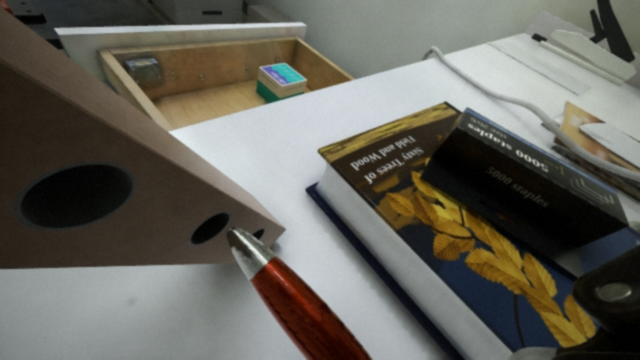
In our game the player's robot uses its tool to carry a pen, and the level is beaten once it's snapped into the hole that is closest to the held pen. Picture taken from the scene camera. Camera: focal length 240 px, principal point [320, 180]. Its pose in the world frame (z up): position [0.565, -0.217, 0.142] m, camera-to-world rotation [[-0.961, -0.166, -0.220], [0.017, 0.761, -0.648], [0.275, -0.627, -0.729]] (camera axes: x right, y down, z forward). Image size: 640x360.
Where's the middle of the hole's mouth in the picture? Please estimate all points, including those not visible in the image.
[211, 228]

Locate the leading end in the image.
[230, 230]

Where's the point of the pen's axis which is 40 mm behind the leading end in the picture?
[323, 336]

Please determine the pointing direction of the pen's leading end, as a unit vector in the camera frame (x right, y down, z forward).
[-0.70, -0.69, 0.17]

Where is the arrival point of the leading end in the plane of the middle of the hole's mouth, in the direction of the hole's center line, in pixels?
[220, 219]

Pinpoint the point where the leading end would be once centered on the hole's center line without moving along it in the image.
[221, 240]

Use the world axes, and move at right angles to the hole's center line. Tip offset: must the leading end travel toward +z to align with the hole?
no

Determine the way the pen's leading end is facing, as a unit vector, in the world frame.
[0.75, -0.65, 0.12]

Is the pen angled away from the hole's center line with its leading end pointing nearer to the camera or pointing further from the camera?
nearer

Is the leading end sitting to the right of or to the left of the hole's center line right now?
right

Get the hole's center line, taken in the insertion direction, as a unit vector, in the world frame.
[0.74, -0.67, 0.00]
